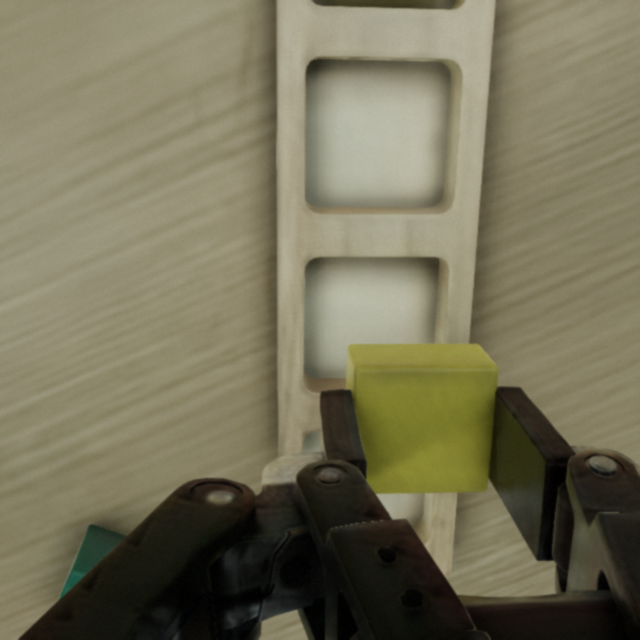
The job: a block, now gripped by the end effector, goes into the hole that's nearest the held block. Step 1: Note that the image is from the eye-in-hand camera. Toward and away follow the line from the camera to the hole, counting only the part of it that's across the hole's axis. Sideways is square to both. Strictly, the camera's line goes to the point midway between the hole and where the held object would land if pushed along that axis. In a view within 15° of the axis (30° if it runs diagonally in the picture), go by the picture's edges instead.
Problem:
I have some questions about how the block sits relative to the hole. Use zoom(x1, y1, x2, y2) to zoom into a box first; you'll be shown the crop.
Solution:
zoom(250, 140, 560, 450)
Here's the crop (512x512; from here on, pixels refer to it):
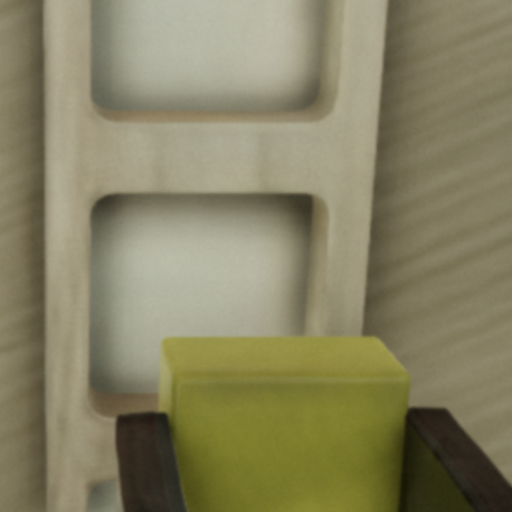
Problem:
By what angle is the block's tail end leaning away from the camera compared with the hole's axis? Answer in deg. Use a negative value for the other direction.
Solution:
-1
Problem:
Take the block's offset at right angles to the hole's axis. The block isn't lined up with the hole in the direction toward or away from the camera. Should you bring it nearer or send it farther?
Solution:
Nearer
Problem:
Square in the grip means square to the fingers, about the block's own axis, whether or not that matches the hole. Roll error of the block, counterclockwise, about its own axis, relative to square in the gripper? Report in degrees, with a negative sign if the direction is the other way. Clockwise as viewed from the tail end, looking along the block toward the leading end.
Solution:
-2
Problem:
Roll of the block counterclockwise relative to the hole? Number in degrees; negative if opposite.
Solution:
0
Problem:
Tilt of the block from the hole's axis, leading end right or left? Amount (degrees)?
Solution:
0°
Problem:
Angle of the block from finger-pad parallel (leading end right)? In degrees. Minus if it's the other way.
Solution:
0
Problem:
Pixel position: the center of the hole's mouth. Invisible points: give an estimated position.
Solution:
x=206, y=308
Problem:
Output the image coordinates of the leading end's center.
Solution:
x=264, y=434
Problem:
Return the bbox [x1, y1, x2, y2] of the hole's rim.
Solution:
[87, 193, 331, 418]
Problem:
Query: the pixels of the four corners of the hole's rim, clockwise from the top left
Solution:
x=90, y=193, x=331, y=193, x=315, y=415, x=87, y=418
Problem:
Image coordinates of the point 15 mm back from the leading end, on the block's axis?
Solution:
x=284, y=478
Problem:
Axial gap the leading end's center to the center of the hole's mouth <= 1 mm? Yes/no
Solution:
no
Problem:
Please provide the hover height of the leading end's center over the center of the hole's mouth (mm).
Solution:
30.2 mm
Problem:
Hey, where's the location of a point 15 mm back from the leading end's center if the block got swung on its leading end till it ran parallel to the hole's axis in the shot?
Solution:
x=285, y=478
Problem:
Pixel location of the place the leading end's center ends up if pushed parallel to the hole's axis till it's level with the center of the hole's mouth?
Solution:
x=230, y=364
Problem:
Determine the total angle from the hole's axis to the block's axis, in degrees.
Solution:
1°
